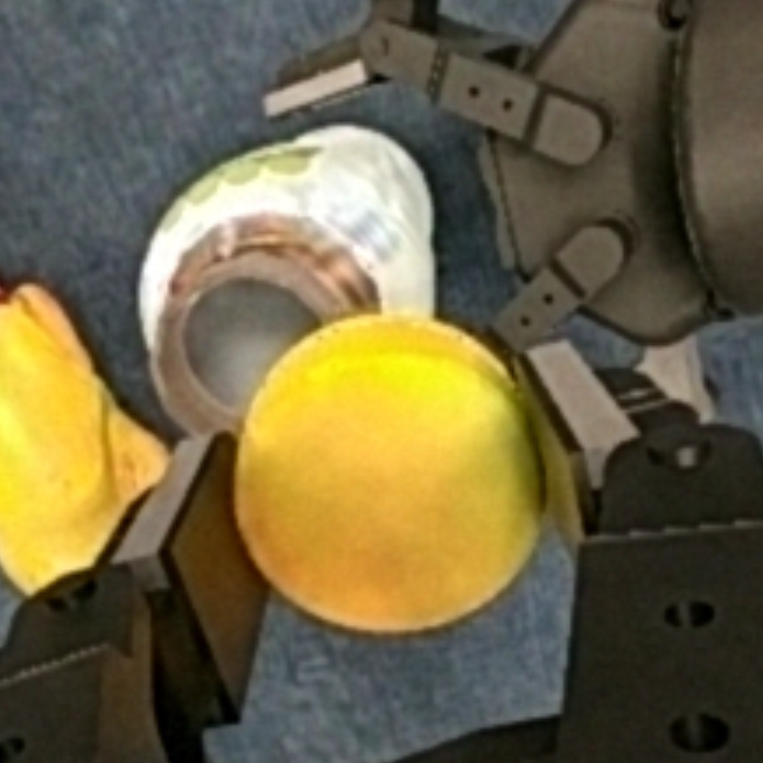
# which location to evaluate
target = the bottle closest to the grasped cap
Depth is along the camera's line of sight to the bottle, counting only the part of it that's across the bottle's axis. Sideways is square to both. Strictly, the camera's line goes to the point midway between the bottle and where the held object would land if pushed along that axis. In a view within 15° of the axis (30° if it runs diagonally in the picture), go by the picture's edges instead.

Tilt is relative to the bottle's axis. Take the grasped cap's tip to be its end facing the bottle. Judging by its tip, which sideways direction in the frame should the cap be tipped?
Right
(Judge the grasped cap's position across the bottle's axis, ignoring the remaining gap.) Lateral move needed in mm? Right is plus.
-24.7 mm
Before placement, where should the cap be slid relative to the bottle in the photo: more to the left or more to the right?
It should be slid more to the left.
